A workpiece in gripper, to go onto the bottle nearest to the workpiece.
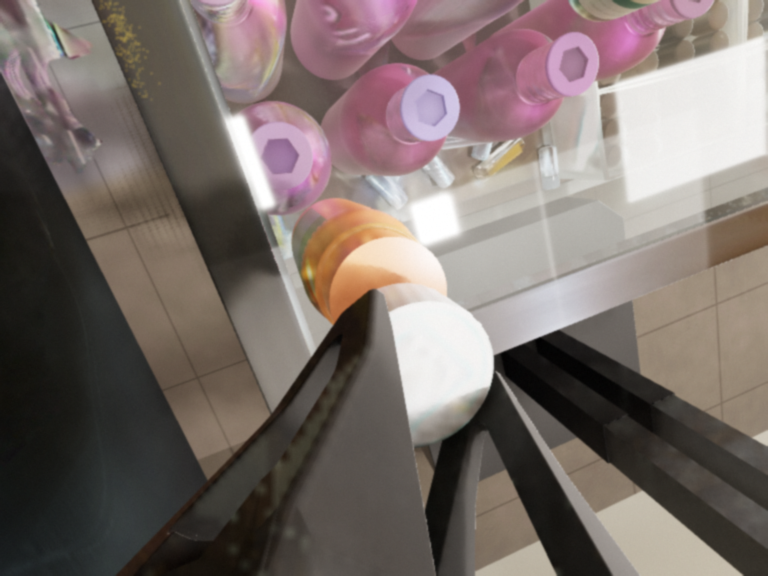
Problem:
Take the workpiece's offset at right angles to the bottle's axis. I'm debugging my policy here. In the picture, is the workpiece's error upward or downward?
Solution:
Downward

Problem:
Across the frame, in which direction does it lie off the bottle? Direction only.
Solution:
left

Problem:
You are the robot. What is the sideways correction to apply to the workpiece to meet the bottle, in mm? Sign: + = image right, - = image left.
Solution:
+0.6 mm

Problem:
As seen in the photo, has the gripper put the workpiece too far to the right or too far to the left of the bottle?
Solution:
It has put it too far to the left.
